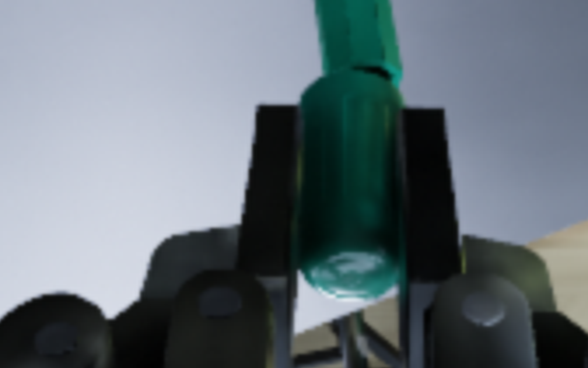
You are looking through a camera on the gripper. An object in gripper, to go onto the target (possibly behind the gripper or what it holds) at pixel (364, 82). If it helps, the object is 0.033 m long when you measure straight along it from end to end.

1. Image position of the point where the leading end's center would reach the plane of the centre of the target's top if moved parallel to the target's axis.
(348,82)
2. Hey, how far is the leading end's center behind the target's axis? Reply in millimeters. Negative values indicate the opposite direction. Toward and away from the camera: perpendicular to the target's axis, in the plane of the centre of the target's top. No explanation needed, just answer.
-0.6
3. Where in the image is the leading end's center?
(352,109)
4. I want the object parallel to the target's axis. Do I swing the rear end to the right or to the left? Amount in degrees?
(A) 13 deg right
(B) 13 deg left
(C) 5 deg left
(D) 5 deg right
D
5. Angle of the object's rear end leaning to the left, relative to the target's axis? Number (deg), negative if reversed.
5
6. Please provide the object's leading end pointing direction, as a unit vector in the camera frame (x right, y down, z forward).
[0.06, -0.59, 0.80]
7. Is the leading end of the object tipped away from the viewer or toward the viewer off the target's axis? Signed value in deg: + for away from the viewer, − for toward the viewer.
16
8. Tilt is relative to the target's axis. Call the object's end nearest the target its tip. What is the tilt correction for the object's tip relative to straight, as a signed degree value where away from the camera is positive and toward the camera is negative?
-16°
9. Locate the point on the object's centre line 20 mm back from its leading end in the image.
(352,204)
